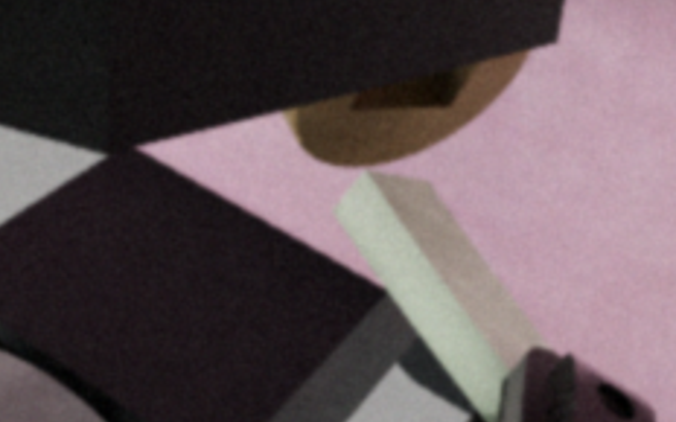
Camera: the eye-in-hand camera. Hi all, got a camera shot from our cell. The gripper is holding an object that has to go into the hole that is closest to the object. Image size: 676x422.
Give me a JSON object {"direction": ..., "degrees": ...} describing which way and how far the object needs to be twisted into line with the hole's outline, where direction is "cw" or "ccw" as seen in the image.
{"direction": "ccw", "degrees": 18}
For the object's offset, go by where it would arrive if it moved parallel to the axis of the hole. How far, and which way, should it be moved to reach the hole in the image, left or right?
16.7 mm right
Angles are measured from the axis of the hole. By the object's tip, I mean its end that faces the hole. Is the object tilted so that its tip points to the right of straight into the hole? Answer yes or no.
no
